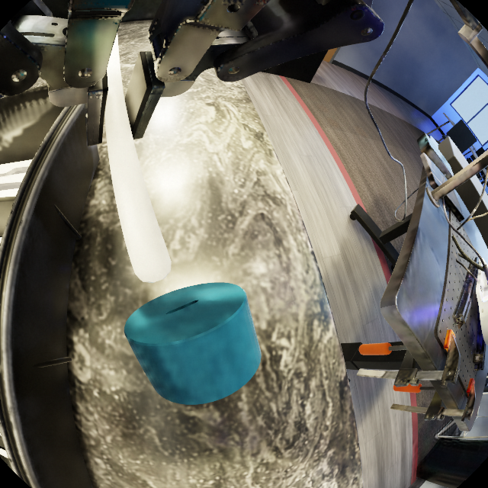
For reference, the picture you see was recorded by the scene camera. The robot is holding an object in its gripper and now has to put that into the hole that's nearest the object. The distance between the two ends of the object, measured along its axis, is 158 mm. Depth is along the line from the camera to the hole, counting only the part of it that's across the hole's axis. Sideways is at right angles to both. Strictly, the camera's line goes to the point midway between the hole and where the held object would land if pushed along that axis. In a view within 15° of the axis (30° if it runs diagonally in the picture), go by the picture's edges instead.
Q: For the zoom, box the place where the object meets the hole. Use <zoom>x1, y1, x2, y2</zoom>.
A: <zoom>50, 100, 340, 390</zoom>
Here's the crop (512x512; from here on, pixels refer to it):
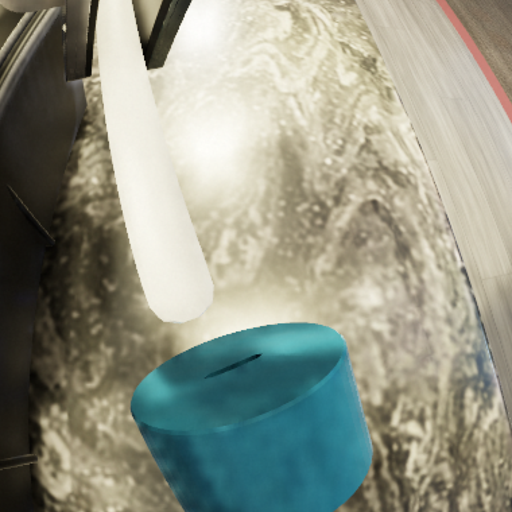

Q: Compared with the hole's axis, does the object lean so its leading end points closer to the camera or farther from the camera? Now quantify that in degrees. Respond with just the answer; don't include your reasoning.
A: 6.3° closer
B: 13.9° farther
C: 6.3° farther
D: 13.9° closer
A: D

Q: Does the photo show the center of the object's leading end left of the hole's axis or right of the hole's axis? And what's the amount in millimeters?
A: left, 5 mm

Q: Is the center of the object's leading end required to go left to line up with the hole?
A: no
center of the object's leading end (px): (191, 319)
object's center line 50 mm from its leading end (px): (120, 85)
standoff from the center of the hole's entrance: 14 mm

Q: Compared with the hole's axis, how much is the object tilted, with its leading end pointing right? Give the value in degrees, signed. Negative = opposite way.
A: 3.8

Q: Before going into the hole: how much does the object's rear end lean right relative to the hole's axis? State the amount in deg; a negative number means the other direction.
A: -3.8
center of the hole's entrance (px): (234, 366)
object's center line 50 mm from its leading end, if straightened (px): (129, 52)

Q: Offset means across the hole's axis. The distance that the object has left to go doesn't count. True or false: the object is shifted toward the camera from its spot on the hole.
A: True

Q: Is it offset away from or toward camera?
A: Toward
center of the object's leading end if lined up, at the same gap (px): (213, 303)
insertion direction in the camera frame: [0.23, 0.96, 0.18]
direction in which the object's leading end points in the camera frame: [0.37, 0.93, -0.02]
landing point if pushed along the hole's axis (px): (216, 388)
